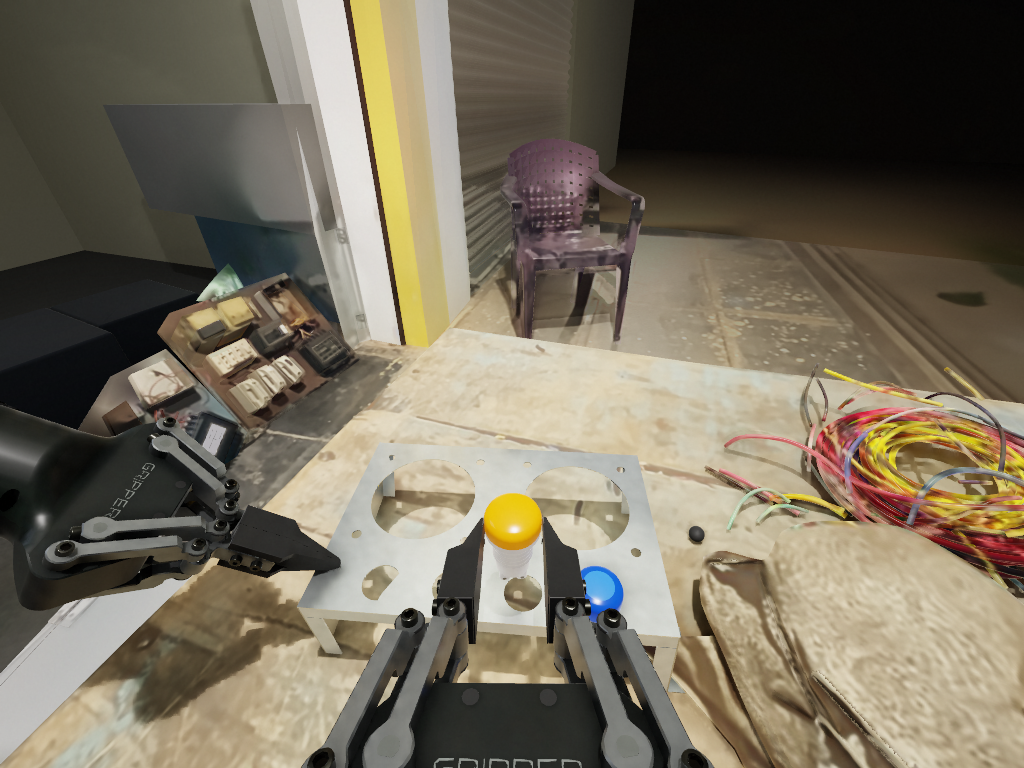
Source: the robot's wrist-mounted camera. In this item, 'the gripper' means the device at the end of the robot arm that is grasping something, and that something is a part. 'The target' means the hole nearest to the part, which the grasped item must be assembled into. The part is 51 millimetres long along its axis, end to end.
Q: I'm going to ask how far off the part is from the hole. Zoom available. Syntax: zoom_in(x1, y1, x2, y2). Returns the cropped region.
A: zoom_in(440, 510, 590, 660)
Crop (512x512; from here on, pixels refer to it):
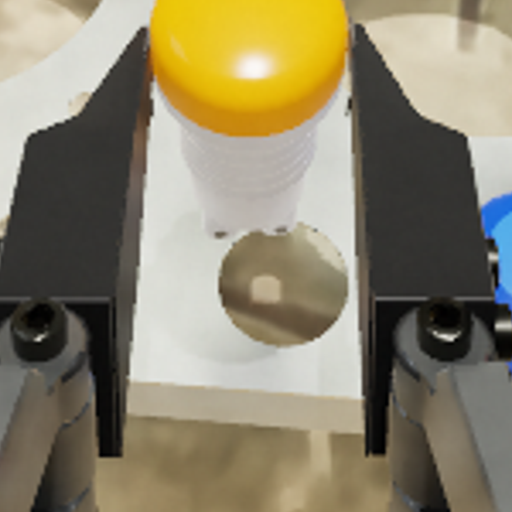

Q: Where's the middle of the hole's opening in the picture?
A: (283, 281)

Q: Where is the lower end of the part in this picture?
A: (247, 206)

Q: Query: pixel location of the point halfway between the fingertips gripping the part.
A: (248, 29)

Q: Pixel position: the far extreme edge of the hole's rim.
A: (283, 220)

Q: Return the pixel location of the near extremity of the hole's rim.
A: (283, 347)

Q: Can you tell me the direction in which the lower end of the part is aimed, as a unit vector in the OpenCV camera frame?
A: [0.00, 0.80, 0.60]

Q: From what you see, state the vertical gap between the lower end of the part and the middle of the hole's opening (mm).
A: 21 mm

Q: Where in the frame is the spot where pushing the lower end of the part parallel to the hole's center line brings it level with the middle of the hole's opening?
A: (248, 281)

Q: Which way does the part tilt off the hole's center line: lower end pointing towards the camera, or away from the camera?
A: away

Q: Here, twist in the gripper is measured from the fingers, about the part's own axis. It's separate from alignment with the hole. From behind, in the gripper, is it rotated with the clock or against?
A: against

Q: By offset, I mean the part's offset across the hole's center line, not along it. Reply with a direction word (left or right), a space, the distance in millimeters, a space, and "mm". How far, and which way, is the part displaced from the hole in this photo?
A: left 6 mm

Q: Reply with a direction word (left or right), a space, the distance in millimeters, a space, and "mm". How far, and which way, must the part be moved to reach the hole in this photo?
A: right 6 mm

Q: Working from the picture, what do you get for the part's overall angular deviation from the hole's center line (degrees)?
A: 3°
